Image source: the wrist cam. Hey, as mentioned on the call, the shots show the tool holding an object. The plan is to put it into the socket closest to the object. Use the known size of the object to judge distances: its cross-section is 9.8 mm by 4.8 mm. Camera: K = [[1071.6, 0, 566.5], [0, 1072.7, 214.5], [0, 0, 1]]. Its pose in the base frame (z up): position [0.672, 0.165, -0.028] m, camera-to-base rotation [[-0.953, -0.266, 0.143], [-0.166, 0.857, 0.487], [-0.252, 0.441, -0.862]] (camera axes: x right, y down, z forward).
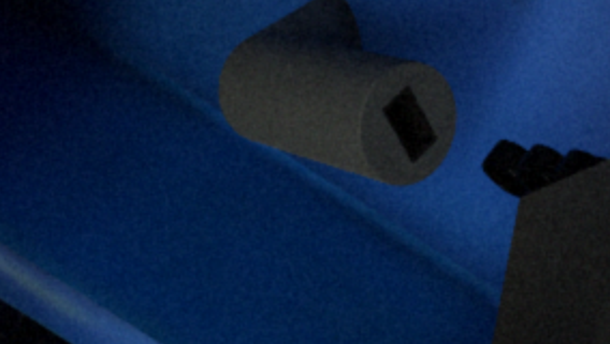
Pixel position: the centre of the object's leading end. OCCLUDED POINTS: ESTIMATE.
(495,166)
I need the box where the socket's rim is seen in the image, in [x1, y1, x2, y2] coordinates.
[385, 90, 434, 158]
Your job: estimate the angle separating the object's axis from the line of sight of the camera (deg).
37
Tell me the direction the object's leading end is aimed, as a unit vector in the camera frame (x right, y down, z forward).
[-0.65, -0.13, 0.75]
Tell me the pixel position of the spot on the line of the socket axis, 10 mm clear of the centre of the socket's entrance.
(447,134)
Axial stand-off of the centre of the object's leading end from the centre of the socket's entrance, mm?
20.2 mm
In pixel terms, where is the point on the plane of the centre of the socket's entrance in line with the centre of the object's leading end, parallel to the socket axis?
(418,145)
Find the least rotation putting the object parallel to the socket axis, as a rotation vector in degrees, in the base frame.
[-2, -7, -7]
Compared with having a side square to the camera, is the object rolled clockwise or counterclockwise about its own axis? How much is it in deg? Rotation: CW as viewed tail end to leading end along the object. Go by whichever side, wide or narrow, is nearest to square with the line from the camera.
33° clockwise
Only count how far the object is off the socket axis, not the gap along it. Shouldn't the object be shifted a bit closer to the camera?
Yes
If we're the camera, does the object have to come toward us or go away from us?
toward us
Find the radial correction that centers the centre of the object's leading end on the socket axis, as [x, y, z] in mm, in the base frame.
[1.6, -4.0, 0.8]
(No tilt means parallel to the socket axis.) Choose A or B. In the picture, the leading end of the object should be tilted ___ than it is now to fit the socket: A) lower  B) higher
B
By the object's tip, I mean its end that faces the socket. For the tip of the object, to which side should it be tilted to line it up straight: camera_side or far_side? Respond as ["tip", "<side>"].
["tip", "camera_side"]
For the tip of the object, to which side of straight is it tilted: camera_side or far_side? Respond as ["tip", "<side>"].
["tip", "far_side"]
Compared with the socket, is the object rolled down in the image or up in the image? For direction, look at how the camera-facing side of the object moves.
Down
